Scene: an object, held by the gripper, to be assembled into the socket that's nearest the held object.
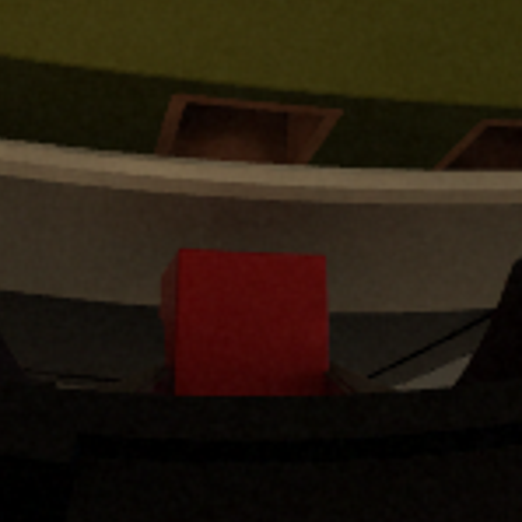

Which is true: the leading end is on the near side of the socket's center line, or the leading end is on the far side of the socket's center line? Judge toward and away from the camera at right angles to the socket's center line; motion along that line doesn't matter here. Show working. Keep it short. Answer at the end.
Leading end at (239, 265), socket at (242, 138)
Gap along the axis ≈ 32.5 mm
Pushed straight in, it lands at (239, 125)
Its miss has a component of 13.0 px to the near side
Scale that way ≈ 1.91 px/mm
Offset = 13.0 / 1.91 = 6.8 mm
=> Near side
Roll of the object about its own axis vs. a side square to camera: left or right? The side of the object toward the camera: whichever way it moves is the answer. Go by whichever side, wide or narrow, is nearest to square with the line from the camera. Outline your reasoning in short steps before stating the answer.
Across its leading end, its midline runs from (168, 260) to (307, 267)
Square to the camera, that would run from (168, 263) to (309, 264)
So it's rolled about 12° right
=> Right
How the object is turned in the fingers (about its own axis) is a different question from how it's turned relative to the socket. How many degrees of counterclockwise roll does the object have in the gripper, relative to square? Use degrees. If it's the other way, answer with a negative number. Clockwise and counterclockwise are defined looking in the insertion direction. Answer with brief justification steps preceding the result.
Across its leading end, its midline runs from (168, 260) to (307, 267)
Square in the fingers, that would run from (168, 264) to (309, 264)
So it's rolled about 13° clockwise
=> -13
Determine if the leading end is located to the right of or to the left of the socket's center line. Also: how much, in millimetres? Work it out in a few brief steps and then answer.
Leading end at (239, 265), socket at (242, 138)
Gap along the axis ≈ 32.5 mm
Pushed straight in, it lands at (239, 125)
Its miss has a component of 2.6 px left
Scale that way ≈ 4.41 px/mm
Offset = 2.6 / 4.41 = 0.6 mm
=> Left, 0.6 mm
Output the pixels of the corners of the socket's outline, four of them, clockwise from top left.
(185, 101), (326, 115), (289, 169), (166, 158)
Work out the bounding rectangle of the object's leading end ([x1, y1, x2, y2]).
[160, 246, 328, 279]
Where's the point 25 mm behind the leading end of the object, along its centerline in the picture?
(237, 384)
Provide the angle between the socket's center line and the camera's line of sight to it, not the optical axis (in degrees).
64°
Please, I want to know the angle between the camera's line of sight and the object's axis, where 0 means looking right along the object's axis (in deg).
78°
